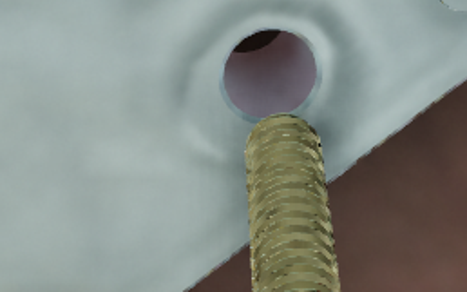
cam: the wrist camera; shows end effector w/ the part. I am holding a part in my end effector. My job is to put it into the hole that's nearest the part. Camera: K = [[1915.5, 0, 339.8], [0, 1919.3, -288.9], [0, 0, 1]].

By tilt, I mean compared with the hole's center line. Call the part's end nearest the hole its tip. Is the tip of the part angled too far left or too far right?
Too far right
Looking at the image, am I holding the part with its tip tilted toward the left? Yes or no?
No
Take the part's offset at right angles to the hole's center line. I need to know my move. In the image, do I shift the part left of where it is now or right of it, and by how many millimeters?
Right of it, 0.8 mm
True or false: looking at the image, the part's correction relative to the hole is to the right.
True
